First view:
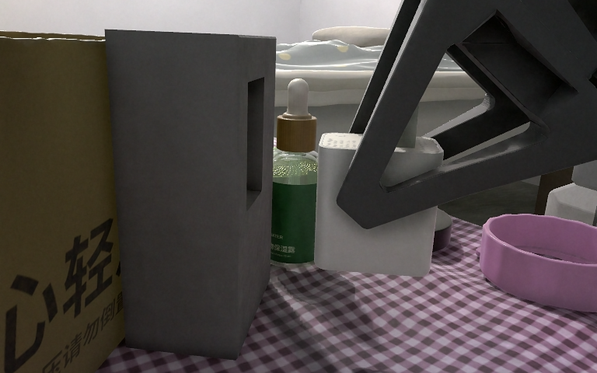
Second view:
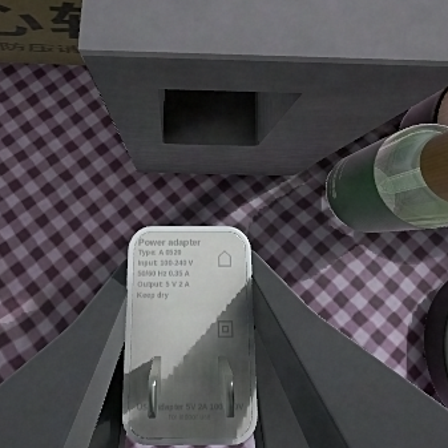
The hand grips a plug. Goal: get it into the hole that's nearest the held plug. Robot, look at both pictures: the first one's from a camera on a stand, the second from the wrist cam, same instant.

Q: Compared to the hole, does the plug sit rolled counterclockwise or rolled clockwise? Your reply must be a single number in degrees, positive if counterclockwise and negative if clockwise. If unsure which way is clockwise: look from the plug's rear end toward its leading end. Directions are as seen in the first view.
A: 1

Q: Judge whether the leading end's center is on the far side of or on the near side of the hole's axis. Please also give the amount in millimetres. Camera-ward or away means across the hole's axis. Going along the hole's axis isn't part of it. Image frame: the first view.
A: Near side, 1.4 mm

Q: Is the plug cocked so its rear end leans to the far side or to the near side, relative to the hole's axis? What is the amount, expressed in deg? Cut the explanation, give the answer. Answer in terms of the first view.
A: Far side, 1°

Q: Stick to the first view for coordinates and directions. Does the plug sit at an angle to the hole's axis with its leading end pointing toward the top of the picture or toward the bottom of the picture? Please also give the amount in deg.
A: Down, 1°

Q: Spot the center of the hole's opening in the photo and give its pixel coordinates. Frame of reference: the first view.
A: [255, 142]

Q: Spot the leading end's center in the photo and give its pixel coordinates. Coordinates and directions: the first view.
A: [317, 198]

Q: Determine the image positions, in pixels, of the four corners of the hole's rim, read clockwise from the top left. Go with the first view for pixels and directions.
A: [247, 82], [264, 76], [261, 190], [246, 212]

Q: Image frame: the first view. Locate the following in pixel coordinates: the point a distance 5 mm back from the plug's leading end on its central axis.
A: [331, 199]

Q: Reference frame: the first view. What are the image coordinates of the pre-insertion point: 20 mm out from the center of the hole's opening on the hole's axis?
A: [310, 146]

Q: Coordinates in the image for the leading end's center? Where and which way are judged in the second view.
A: [188, 230]

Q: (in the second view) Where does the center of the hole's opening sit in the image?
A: [218, 123]

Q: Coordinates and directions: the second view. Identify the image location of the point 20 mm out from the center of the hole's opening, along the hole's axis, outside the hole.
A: [218, 209]

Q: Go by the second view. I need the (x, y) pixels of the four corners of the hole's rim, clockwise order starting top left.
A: [157, 88], [302, 93], [257, 146], [162, 143]

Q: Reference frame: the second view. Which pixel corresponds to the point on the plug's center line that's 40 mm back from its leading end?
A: [188, 404]

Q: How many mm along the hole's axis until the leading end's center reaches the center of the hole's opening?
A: 24.3 mm

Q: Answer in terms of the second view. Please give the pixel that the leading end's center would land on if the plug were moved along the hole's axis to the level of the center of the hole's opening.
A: [189, 140]

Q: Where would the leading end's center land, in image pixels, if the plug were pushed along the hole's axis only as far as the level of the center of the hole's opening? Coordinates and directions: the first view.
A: [251, 193]
